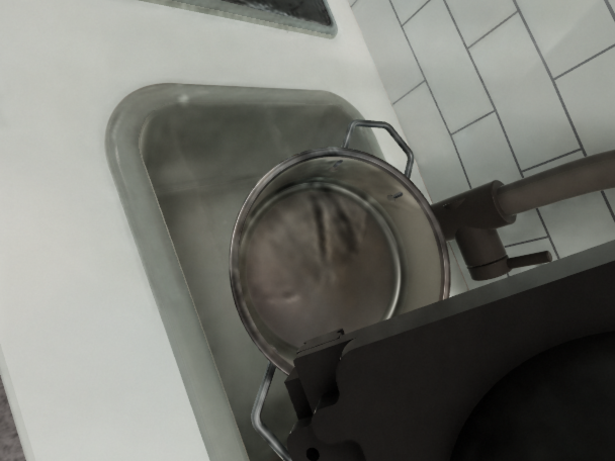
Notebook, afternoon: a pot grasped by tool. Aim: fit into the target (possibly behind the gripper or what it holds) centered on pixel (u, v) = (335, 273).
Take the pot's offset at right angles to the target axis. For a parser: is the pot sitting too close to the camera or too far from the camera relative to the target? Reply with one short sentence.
It is too close to the camera.
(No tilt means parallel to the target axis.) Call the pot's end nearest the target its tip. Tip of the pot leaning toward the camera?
No
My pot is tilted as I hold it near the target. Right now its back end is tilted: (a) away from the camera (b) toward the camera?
b
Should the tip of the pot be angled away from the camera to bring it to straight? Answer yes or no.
no
